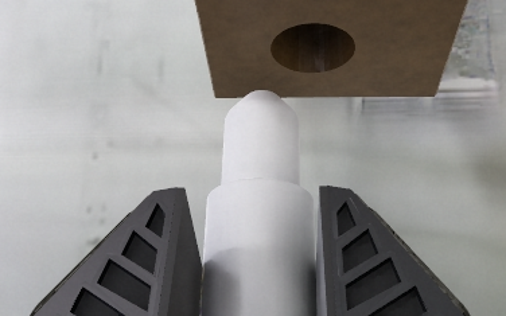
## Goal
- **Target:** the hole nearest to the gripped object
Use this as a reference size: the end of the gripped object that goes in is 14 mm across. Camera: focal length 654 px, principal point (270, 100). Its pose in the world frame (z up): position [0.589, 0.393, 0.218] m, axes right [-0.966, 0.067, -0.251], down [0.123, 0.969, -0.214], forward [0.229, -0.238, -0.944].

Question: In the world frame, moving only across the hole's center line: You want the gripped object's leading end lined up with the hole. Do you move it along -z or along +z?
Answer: +z
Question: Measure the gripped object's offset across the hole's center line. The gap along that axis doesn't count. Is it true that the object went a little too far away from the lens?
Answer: Yes
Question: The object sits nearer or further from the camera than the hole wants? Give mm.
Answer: Further, 4.5 mm.
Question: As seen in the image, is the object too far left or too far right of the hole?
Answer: Too far left
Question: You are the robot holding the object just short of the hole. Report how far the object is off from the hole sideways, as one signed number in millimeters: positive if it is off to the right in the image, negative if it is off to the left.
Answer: -9.6 mm
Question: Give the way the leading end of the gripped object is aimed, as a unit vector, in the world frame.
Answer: [0.01, -0.95, -0.33]
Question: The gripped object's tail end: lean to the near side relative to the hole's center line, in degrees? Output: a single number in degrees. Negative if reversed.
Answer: 1
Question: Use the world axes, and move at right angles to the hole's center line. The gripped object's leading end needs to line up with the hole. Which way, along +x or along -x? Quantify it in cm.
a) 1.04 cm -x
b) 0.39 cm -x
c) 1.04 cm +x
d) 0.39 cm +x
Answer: a
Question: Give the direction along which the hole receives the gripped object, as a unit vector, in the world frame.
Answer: [0.00, -0.95, -0.31]
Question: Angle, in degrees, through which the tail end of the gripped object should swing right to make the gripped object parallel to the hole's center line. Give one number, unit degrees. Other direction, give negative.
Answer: 0
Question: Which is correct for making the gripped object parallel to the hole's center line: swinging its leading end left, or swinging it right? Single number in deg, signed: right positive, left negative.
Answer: 0
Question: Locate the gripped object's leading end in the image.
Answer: (262, 98)
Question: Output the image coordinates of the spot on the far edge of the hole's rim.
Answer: (311, 72)
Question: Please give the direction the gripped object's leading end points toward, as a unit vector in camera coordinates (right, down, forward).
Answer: [0.01, -0.84, 0.53]
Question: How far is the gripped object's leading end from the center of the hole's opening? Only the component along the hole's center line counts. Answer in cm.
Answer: 0.82 cm
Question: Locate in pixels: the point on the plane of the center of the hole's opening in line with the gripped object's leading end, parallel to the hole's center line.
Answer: (263, 62)
